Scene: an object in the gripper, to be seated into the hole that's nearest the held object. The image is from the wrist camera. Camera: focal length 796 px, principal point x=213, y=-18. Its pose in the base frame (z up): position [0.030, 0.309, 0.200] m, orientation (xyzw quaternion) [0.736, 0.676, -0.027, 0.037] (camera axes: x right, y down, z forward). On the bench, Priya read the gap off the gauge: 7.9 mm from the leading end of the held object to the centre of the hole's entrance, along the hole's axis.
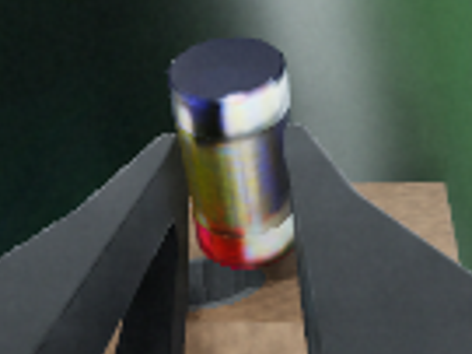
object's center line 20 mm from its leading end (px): x=236, y=137
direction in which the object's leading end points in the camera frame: [0.13, 0.90, 0.43]
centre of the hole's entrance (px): x=197, y=281

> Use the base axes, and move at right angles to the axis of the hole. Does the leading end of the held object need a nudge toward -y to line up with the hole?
yes

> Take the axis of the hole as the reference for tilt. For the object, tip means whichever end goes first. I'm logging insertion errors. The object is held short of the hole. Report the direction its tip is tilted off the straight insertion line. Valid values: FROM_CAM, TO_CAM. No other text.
FROM_CAM

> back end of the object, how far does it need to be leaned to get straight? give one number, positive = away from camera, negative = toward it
+25°

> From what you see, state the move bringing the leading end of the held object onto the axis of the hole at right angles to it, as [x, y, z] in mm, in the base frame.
[0.0, -9.8, 1.3]
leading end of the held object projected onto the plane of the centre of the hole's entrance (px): x=253, y=275
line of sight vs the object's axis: 47°
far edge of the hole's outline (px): x=197, y=261

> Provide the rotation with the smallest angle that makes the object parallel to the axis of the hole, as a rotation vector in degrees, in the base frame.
[0, -25, -1]
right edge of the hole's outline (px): x=253, y=276
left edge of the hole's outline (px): x=140, y=286

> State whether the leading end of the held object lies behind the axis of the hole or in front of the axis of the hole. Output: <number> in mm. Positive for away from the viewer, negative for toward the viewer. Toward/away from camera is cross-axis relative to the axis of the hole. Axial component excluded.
0.2

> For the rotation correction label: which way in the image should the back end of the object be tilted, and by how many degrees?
Right, 4°

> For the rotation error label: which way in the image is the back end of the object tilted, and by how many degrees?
Left, 4°
